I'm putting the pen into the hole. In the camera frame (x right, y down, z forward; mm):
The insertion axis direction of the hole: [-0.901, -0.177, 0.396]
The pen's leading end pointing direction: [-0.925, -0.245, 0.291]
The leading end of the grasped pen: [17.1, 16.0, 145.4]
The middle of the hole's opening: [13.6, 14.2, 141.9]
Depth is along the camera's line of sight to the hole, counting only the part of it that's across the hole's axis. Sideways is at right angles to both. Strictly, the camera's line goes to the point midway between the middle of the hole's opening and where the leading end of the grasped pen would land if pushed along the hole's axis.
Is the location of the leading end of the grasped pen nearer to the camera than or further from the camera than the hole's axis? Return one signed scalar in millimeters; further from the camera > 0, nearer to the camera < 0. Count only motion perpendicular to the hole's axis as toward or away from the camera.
4.8

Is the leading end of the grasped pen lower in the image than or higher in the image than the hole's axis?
Lower

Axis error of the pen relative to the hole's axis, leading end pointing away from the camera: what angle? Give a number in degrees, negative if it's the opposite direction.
-7

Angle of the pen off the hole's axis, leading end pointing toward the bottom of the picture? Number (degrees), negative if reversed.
-3
